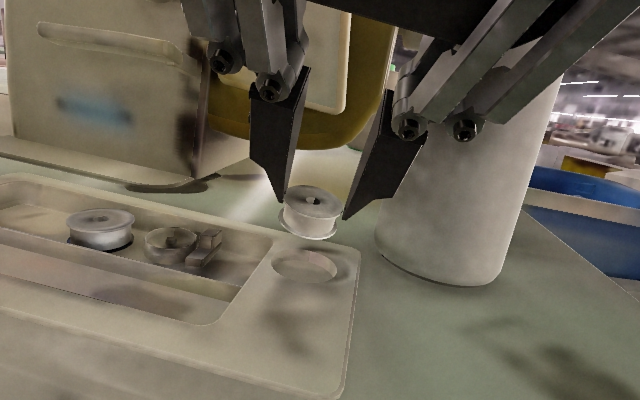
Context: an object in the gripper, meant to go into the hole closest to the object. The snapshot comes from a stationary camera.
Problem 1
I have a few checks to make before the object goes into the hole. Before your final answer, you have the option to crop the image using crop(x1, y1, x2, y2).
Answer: crop(220, 200, 360, 340)
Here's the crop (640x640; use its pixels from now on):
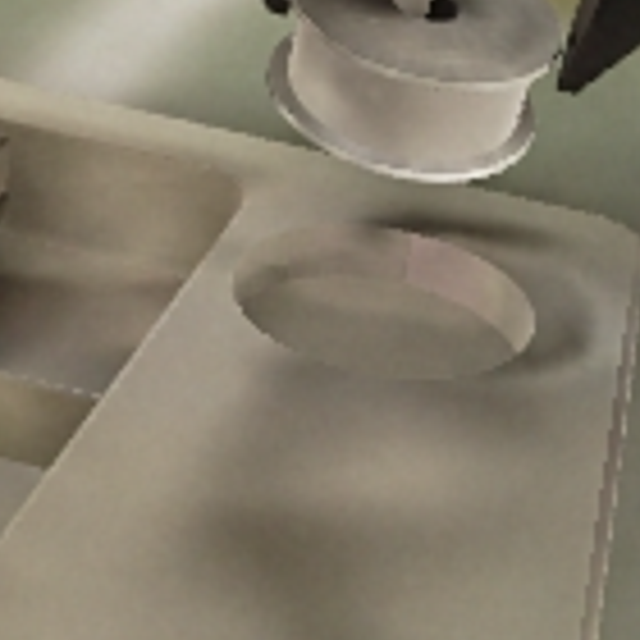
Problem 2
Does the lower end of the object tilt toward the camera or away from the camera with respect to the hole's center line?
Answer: Away
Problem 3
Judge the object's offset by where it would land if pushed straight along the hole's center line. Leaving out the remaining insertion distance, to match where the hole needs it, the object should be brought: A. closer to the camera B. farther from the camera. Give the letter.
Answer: A
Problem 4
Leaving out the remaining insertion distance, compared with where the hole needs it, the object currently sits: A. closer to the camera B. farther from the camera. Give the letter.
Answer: B
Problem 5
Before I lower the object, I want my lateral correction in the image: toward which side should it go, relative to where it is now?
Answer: The right.
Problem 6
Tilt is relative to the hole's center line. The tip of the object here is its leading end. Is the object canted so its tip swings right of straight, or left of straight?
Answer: Left
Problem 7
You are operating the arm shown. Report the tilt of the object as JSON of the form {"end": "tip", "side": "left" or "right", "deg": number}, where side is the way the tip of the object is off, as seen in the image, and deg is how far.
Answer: {"end": "tip", "side": "left", "deg": 5}
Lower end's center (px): (401, 98)
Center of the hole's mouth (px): (383, 295)
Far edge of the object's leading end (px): (415, 31)
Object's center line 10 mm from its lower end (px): (425, 9)
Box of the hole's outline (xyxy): [230, 224, 535, 379]
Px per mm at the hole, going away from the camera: 5.3
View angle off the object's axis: 57°
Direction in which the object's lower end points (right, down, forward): [-0.24, 0.84, 0.48]
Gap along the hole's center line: 14 mm
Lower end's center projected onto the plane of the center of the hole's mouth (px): (377, 235)
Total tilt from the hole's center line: 12°
